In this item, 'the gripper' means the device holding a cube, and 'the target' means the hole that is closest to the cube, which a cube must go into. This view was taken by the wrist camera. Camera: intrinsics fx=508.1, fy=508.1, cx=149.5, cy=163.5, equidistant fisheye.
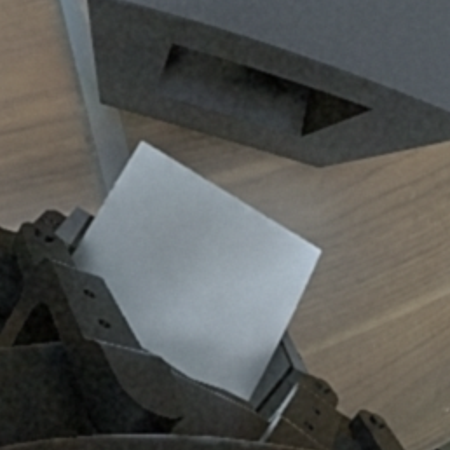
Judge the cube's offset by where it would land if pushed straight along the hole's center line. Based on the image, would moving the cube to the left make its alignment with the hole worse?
Yes
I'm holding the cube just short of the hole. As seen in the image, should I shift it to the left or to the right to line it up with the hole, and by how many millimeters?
To the right, 5 mm
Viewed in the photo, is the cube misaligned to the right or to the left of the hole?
Left
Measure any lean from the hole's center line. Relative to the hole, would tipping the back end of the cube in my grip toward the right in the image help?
Yes
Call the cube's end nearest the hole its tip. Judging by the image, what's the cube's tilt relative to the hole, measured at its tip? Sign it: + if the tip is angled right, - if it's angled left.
12°
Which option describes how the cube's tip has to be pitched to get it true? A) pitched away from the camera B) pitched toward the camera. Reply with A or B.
B
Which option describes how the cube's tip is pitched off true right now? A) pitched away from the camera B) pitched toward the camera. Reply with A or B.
A
